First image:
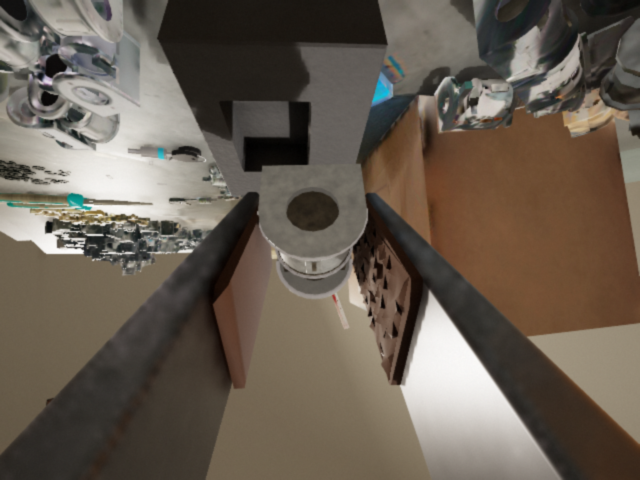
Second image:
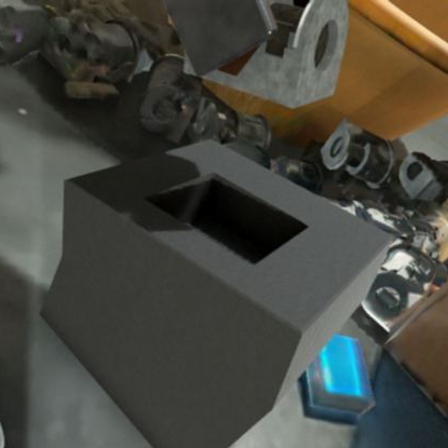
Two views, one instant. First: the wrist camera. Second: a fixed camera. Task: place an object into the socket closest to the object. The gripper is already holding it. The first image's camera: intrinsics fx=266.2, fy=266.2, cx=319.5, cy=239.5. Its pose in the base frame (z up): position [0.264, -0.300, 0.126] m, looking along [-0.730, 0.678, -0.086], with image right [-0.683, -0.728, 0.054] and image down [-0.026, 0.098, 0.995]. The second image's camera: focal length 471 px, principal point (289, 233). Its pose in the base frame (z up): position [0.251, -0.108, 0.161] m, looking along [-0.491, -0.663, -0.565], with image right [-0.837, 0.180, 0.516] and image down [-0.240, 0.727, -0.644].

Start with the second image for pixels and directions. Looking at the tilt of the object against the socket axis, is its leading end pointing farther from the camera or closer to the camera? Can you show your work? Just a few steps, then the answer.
If it were straight, the object would be seen about 75° from end-on
It's seen about 77° from end-on
Its rear end leans 77 - 75 = 2° farther from the camera, so its leading end points closer to the camera
Final answer: Closer

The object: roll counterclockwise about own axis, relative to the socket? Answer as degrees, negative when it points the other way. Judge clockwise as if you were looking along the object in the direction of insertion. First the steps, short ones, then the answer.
Across its leading end, its midline runs from (212, 68) to (315, 101)
Matched to the socket, that would run from (214, 68) to (313, 101)
So it's rolled about 3° counterclockwise
Final answer: +3

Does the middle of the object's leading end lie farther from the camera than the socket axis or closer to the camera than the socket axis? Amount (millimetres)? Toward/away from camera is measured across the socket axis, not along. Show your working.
The second image: leading end at (261, 83), socket at (230, 212)
The first image: leading end at (312, 202), socket at (271, 142)
Let g be the gap along the axis, d the offset away from the second image's camera, and s the offset to the right in the second image
s ≈ -0.1 mm
In the second image it looks 40.1 mm out along the axis: 0.86 g + 0.51 d = 40.1
In the first image it looks 18.5 mm out along the axis: 0.74 g - 0.42 d + 0.53 s = 18.5
Solving: g = 35.6 mm, d = 18.6 mm
Final answer: 18.6 mm farther

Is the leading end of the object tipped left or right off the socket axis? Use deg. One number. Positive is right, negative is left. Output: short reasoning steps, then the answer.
Leading end at (261, 83)
20 mm back along its center line: (272, 12)
If it were straight, that would be at (278, 14)
The difference has a component of 6.7 px left
At about 3.6 px/mm, that's 6.7 / 3.6 = 1.9 mm
Its rear end leans asin(1.9 / 20) = 5° that way, so its leading end points right
Final answer: +5

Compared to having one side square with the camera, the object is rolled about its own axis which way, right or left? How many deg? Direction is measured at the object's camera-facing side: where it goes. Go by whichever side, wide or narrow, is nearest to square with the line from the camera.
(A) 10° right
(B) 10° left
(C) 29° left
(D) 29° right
C

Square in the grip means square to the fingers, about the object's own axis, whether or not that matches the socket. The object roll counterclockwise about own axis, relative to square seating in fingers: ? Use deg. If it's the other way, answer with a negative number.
+2
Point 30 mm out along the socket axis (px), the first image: (270, 203)
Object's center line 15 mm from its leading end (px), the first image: (313, 240)
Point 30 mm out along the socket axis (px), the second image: (252, 121)
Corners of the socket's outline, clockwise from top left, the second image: (142, 198), (213, 171), (310, 226), (252, 266)
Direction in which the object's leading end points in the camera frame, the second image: [-0.18, 0.85, 0.50]
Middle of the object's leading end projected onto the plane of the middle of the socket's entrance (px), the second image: (236, 185)
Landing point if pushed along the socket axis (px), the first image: (309, 125)

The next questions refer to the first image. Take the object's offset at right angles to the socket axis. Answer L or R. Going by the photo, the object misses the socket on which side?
R

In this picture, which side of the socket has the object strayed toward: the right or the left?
It has strayed toward the right.
